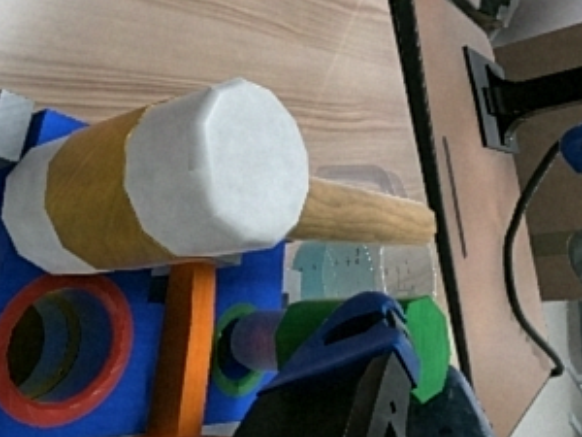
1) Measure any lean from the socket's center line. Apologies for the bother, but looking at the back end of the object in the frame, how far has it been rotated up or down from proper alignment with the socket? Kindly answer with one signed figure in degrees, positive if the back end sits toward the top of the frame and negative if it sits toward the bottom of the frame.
-3.2°

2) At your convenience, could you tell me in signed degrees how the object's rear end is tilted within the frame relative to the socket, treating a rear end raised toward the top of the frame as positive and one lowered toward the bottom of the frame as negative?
-3.2°

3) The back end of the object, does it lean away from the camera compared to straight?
No

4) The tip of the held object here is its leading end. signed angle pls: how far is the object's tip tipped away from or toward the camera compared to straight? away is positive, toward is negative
+7.7°

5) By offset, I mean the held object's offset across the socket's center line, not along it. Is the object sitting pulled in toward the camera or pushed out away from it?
Pulled in toward the camera, 2.6 mm.

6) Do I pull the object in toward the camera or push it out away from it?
Push it out away from the camera, 2.6 mm.

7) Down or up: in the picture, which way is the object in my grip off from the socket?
up

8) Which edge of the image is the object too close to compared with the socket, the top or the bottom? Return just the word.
top

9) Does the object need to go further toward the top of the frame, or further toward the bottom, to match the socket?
Further toward the bottom
